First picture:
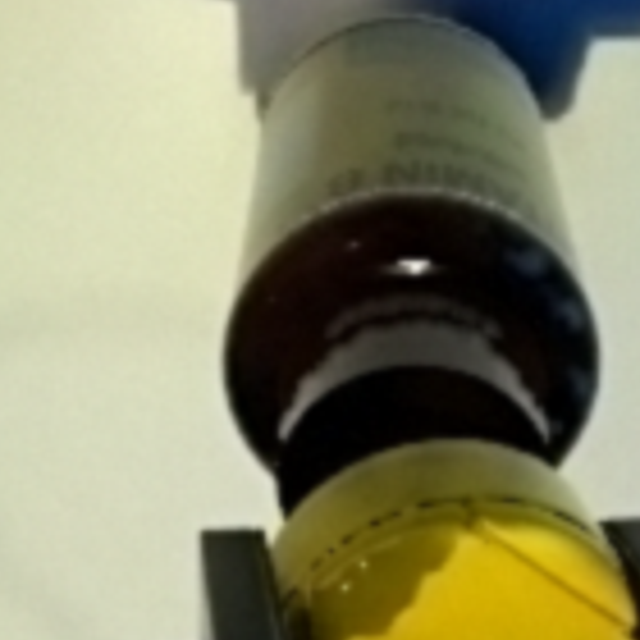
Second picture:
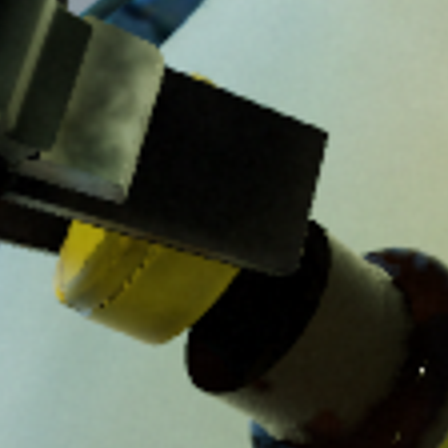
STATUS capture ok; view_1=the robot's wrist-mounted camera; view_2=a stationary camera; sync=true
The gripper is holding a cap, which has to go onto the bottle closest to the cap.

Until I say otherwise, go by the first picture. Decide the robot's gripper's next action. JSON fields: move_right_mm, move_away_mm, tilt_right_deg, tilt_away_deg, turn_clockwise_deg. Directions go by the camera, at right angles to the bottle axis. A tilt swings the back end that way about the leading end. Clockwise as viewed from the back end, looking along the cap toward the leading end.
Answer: {"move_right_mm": -1.7, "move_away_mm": -6.2, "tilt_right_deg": -10, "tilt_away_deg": 1, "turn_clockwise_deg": 0}

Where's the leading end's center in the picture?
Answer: (431, 591)

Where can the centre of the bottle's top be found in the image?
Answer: (414, 485)

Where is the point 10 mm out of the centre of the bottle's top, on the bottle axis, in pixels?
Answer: (415, 537)

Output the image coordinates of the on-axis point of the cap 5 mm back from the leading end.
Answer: (440, 618)

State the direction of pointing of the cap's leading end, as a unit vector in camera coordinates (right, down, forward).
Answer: [-0.02, -0.52, 0.85]

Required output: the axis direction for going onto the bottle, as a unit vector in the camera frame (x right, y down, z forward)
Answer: [0.15, -0.55, 0.82]

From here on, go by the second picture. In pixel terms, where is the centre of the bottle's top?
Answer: (255, 300)

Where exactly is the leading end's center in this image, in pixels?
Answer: (212, 231)

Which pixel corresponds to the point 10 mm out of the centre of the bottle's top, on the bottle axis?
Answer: (210, 270)

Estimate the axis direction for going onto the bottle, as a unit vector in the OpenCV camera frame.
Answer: [0.59, 0.58, 0.57]

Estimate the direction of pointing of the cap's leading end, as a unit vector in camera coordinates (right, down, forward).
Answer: [0.72, 0.53, 0.46]

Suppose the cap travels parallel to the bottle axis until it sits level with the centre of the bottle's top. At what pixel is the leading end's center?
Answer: (264, 268)

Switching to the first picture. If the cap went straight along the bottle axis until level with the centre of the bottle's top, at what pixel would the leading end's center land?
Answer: (430, 528)

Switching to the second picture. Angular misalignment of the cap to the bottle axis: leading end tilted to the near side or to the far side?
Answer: near side

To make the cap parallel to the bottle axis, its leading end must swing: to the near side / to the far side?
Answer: far side
